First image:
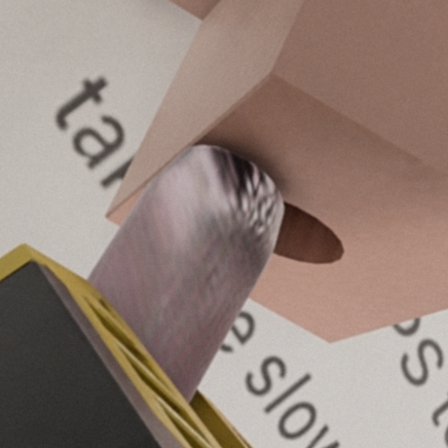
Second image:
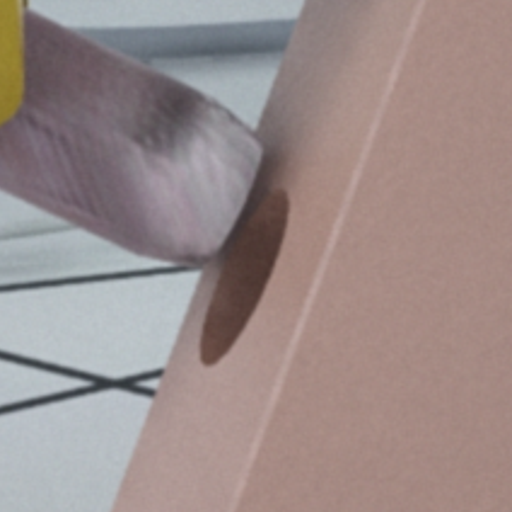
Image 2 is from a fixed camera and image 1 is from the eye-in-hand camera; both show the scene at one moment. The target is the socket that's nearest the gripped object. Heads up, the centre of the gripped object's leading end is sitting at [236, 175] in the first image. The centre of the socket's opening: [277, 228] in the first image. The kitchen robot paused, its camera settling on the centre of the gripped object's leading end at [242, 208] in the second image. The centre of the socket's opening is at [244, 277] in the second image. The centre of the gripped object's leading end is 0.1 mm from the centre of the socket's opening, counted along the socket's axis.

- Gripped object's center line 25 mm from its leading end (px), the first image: [146, 323]
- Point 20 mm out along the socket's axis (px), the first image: [224, 350]
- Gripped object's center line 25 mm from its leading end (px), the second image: [36, 109]
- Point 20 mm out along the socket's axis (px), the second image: [76, 201]
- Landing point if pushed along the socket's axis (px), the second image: [243, 208]
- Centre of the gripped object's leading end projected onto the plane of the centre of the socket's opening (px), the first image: [236, 174]
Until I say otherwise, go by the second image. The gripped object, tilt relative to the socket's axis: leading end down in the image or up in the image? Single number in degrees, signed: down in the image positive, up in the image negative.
1
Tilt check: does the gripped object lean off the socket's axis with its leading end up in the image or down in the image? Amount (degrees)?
Down, 1°
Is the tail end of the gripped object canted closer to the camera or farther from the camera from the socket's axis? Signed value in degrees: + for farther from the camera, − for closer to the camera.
7
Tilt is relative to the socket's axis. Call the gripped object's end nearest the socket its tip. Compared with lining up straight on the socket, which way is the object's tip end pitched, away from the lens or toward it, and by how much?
Toward the lens, 7°
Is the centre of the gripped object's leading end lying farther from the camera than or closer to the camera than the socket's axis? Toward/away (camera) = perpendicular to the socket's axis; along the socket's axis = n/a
Farther
